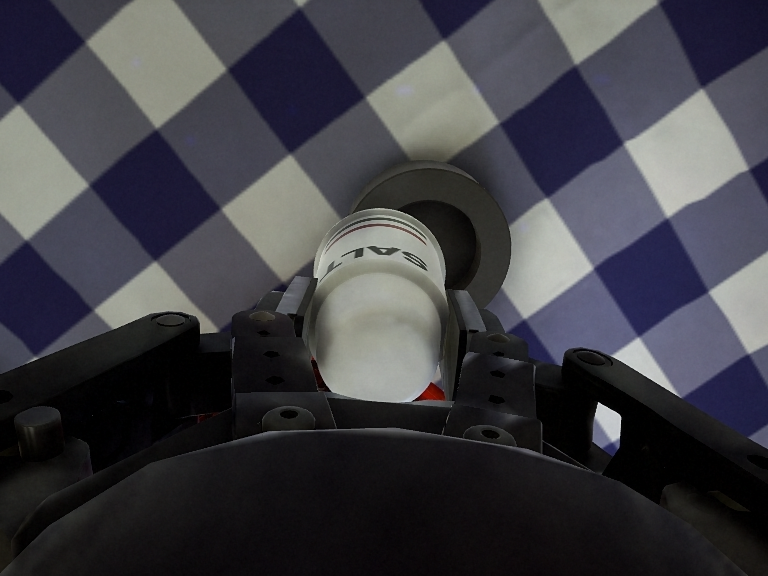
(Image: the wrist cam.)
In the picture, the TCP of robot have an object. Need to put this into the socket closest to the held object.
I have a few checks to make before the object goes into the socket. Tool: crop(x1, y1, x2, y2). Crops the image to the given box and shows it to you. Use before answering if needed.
crop(210, 80, 520, 390)
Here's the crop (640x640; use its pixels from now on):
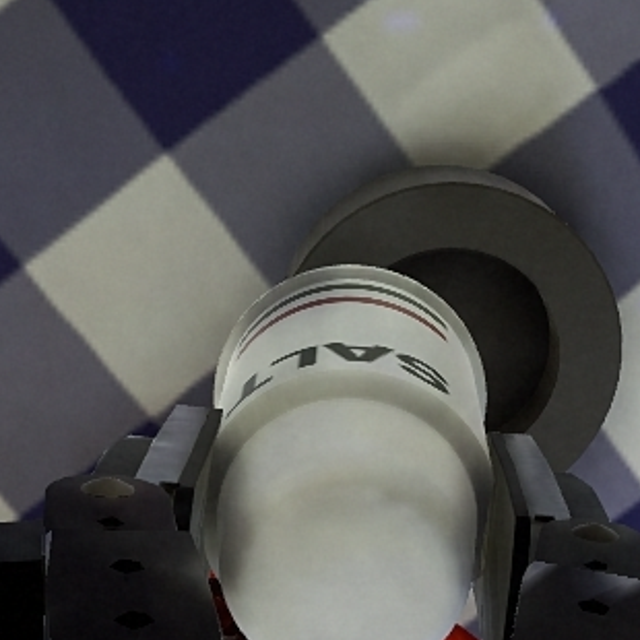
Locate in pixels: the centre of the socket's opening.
[448, 359]
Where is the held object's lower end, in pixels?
[350, 396]
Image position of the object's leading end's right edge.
[482, 369]
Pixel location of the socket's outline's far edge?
[468, 462]
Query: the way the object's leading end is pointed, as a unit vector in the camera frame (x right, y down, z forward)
[0.00, -0.32, 0.95]
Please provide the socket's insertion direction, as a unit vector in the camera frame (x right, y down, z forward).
[-0.02, -0.32, 0.95]
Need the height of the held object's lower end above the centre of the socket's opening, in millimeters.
46.0
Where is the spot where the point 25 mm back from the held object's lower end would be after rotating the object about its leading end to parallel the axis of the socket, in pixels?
[353, 446]
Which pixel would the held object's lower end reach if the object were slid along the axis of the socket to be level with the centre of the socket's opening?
[346, 328]
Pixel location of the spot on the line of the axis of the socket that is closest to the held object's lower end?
[473, 432]
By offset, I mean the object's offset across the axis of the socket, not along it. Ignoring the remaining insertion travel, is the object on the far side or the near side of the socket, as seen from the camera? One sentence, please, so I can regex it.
It is on the near side.
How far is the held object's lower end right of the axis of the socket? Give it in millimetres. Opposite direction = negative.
-19.1
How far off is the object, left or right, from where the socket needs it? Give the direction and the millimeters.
19.1 mm left
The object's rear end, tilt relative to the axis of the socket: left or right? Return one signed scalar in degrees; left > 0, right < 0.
+1
